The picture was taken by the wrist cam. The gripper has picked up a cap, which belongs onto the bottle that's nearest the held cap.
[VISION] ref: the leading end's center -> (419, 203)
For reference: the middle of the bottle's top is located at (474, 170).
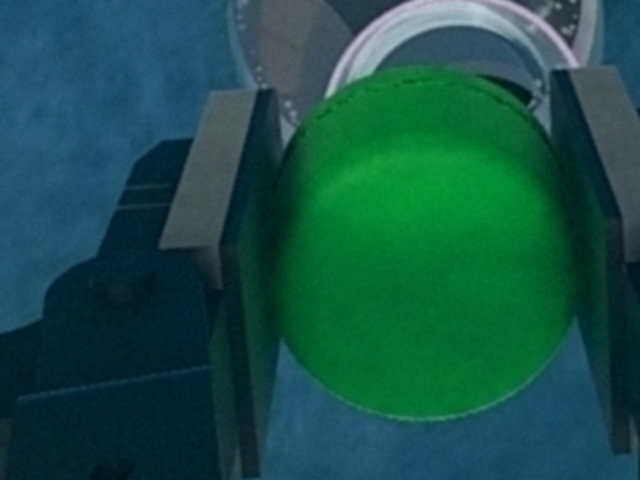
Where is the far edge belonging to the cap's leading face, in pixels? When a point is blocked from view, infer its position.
(460, 329)

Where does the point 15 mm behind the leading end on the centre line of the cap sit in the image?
(425, 277)

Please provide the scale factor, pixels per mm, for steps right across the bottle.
9.0

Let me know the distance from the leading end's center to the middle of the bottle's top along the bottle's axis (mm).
9 mm

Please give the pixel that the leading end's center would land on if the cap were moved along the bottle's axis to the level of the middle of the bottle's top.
(412, 174)

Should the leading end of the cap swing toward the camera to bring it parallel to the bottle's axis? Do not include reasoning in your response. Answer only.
No

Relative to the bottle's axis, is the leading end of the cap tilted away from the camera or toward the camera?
Toward

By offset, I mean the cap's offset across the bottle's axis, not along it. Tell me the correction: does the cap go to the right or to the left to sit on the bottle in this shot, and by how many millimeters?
To the right, 7 millimeters

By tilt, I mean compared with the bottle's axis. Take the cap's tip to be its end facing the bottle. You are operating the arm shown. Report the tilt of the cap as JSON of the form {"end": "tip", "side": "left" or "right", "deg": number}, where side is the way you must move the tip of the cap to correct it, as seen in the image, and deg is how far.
{"end": "tip", "side": "left", "deg": 5}
